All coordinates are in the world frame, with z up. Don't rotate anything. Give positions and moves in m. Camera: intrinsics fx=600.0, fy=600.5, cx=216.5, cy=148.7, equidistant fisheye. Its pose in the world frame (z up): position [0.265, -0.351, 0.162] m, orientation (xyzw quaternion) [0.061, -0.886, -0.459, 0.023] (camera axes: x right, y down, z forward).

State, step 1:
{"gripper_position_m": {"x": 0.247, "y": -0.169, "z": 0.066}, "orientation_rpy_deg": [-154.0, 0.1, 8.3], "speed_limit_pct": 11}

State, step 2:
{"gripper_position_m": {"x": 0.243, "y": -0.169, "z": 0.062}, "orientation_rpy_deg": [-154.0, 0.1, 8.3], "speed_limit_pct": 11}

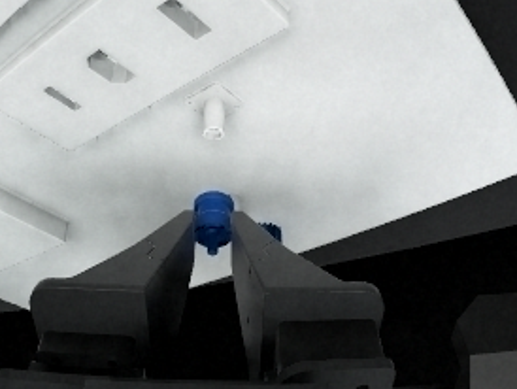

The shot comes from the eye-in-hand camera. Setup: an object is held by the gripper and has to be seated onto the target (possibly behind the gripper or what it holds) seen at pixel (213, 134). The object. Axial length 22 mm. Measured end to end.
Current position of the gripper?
{"x": 0.243, "y": -0.169, "z": 0.062}
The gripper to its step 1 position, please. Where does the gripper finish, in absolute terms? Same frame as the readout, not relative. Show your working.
Now at {"x": 0.243, "y": -0.169, "z": 0.062}
Move by {"x": 0.004, "y": 0.000, "z": 0.004}
x: 0.243 + 0.004 = 0.247
y: -0.169 + 0.000 = -0.169
z: 0.062 + 0.004 = 0.066
=> {"x": 0.247, "y": -0.169, "z": 0.066}
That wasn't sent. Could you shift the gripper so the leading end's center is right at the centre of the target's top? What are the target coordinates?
{"x": 0.244, "y": -0.169, "z": 0.031}
